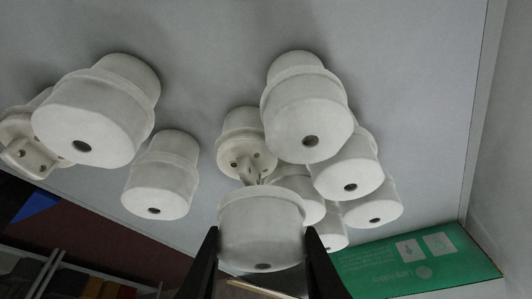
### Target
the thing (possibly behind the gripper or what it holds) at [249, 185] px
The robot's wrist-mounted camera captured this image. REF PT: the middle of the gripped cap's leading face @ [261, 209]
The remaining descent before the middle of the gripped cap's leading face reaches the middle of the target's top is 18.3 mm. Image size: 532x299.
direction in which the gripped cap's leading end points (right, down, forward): [-0.03, -0.72, 0.69]
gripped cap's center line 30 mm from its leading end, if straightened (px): [262, 263]
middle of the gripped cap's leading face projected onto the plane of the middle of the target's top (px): [261, 183]

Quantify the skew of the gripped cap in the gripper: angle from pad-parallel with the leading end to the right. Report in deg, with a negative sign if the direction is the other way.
-1.3

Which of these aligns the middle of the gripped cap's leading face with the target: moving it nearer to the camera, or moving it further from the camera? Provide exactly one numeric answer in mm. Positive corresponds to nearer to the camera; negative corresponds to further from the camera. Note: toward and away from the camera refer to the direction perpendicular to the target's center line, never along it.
-1.1
